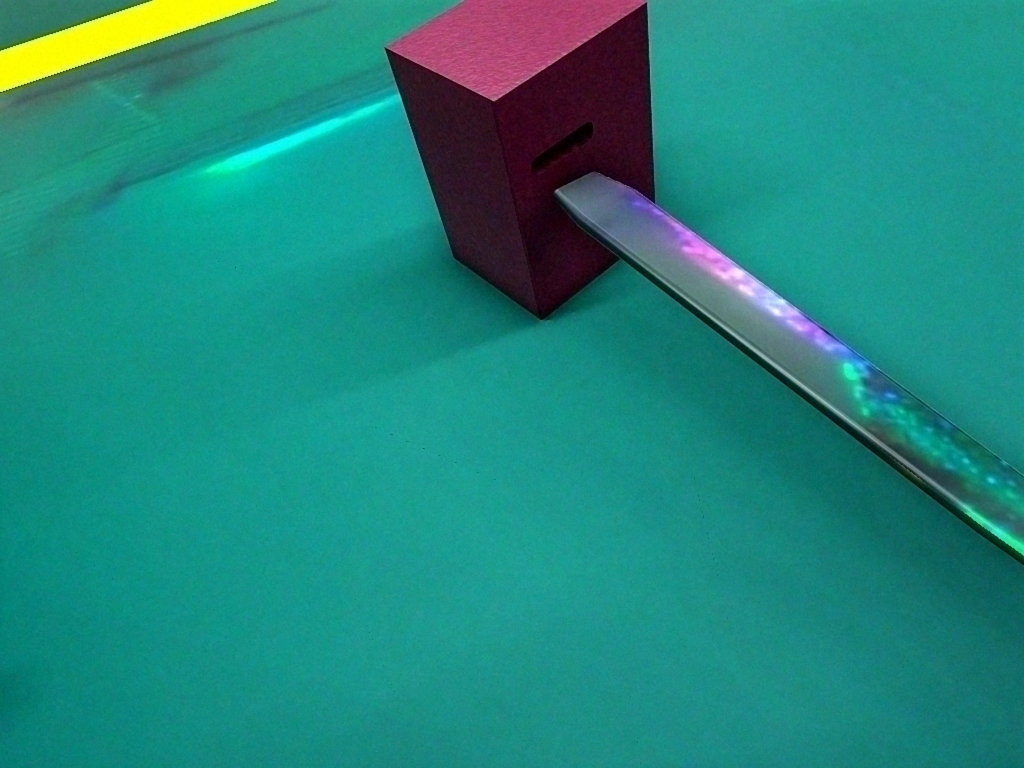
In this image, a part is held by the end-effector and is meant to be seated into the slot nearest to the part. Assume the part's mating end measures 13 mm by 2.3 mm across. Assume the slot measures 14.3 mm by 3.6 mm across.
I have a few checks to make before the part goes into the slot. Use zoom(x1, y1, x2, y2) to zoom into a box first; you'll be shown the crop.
zoom(430, 0, 840, 410)
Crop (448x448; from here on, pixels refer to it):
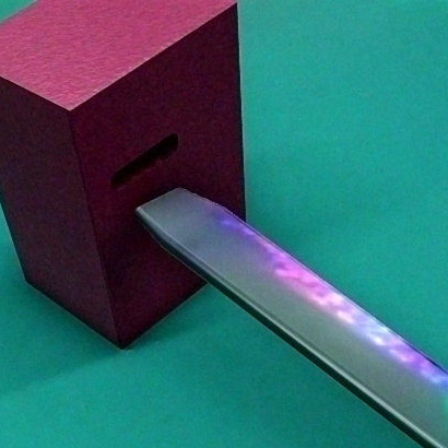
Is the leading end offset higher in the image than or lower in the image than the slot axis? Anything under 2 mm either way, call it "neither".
lower
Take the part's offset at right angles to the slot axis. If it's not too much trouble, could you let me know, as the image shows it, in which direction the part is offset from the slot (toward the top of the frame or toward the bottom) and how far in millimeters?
Toward the bottom of the frame, 4 mm
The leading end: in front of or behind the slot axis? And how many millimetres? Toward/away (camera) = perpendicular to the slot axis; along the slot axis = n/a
behind, 4 mm
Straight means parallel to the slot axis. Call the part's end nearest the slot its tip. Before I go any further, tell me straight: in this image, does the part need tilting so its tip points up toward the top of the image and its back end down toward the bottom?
No
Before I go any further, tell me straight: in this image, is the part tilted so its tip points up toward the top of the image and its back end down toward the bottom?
Yes
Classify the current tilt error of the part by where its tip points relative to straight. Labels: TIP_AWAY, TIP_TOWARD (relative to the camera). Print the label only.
TIP_TOWARD
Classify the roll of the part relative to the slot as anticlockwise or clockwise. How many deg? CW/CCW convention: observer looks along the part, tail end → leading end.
clockwise, 9 deg
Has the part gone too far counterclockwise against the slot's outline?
No
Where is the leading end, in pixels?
(158, 201)
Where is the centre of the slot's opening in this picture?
(145, 162)
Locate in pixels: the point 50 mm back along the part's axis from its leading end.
(415, 394)
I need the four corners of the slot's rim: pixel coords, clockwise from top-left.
(109, 176), (176, 129), (179, 149), (112, 196)
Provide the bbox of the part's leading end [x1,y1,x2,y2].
[132, 186, 182, 216]
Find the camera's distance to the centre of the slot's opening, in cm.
13.1 cm
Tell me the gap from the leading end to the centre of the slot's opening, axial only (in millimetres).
3 mm
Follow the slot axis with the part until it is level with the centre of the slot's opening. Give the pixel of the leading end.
(146, 194)
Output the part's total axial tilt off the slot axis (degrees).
7 deg
